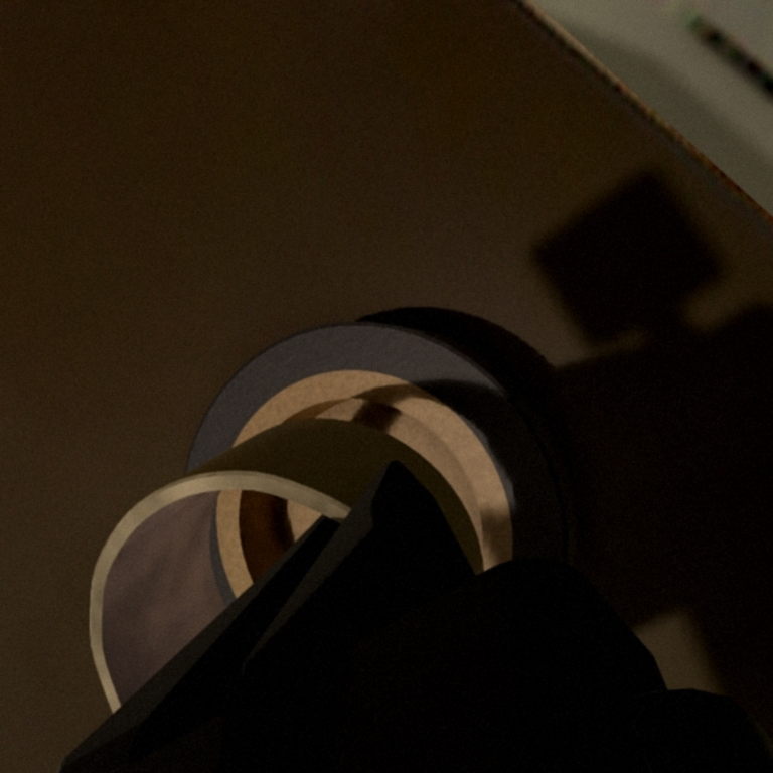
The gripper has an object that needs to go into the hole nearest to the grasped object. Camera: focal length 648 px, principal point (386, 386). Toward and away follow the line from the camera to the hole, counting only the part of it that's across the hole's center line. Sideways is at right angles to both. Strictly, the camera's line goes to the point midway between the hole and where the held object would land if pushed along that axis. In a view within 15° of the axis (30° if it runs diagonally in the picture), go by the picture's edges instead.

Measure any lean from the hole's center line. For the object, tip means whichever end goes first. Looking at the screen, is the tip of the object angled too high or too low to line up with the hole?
Too high

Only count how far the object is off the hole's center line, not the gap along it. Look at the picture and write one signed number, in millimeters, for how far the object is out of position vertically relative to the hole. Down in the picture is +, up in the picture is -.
+5.7 mm

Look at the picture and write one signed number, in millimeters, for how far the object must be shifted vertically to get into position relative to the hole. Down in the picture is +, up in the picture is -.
-5.7 mm

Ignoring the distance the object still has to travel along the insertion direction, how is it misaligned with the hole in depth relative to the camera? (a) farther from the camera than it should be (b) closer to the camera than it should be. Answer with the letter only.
b

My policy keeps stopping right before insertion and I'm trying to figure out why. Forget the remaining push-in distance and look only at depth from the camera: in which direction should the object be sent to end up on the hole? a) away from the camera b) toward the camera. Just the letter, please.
a
